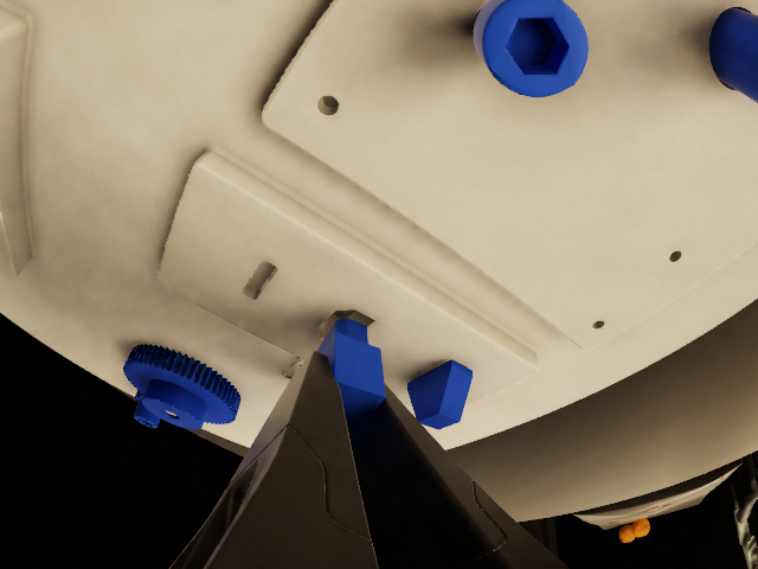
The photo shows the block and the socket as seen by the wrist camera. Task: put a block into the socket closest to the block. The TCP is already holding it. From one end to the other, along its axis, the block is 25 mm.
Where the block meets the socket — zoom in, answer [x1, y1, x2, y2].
[280, 280, 400, 400]
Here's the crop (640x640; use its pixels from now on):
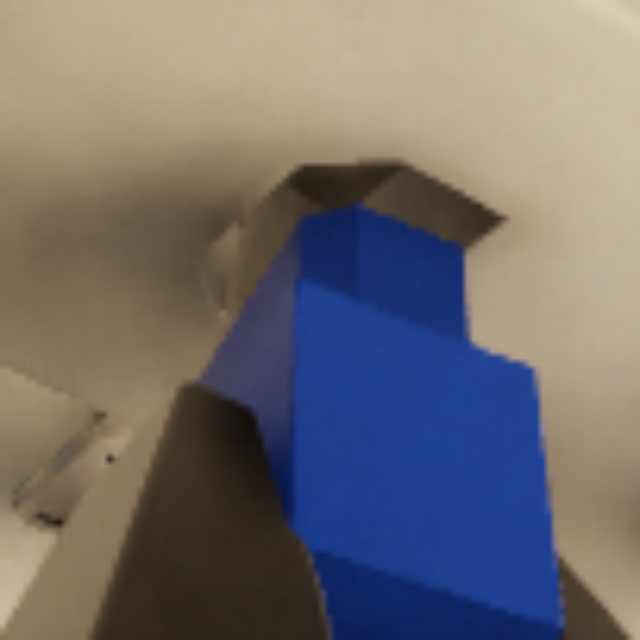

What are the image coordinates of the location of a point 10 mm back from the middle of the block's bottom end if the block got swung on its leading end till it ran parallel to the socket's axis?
[286, 494]

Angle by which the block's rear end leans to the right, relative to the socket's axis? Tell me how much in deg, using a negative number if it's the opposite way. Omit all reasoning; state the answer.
7

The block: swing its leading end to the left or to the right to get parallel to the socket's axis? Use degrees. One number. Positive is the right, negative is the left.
7

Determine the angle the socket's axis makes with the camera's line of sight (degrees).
54 degrees

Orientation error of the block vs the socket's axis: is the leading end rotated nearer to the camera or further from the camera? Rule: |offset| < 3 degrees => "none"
Further

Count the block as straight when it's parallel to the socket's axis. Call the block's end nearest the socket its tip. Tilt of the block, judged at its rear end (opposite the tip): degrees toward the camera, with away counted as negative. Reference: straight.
14°

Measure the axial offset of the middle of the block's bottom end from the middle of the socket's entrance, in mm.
4.4 mm

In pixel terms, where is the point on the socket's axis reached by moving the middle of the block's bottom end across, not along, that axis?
[316, 325]

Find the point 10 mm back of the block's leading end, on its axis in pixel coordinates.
[316, 469]

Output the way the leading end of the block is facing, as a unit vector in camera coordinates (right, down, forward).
[-0.07, -0.55, 0.83]

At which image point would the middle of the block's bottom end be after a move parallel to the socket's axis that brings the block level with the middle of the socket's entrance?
[331, 260]

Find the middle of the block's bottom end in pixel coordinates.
[318, 328]

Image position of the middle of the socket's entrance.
[329, 257]
